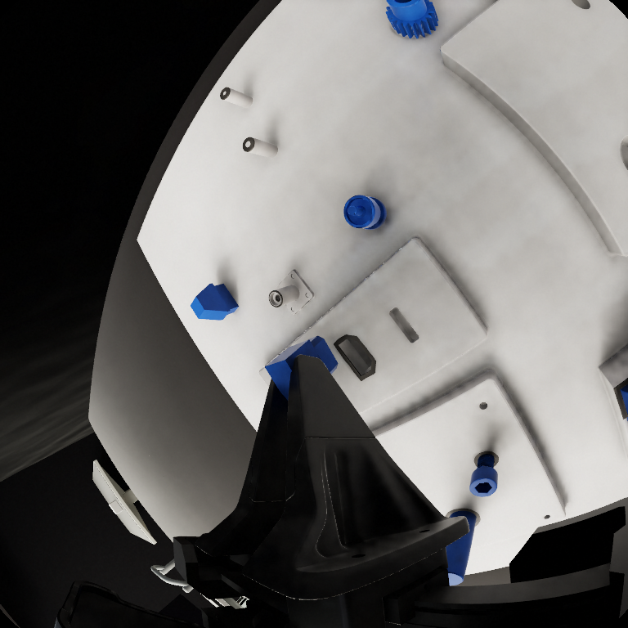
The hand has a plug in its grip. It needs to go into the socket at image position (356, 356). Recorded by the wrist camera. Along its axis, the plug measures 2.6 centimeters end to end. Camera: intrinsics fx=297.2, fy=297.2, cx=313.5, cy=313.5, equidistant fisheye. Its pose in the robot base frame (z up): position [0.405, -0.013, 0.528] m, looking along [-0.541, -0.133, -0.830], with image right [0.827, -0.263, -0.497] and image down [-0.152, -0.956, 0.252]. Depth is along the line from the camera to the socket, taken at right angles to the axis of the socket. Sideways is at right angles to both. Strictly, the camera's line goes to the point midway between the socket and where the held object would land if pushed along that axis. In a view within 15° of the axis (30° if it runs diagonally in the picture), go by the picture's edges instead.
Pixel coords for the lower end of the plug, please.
x=324, y=353

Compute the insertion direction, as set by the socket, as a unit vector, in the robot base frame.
[0.00, 0.00, -1.00]

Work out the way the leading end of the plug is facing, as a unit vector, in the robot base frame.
[0.08, 0.13, -0.99]

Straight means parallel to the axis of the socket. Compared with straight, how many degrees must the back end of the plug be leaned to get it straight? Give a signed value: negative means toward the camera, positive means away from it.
-8°

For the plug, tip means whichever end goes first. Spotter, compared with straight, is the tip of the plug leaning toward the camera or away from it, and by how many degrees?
Toward the camera, 8°

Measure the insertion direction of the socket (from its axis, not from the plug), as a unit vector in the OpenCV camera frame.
[0.50, -0.25, 0.83]

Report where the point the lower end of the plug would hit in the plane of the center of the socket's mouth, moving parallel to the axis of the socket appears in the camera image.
x=339, y=341

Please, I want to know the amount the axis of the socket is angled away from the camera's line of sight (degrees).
32

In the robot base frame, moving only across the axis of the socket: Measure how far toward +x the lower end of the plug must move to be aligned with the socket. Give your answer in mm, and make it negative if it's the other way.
6.9

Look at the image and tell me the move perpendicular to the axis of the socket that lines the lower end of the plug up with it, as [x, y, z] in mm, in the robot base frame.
[6.9, -7.9, 0.0]

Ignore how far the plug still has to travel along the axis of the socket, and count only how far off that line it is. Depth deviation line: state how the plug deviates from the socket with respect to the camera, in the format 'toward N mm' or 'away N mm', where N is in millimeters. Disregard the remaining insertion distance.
away 1.9 mm

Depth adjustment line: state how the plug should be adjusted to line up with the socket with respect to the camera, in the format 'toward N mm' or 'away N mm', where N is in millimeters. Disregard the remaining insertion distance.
toward 1.9 mm
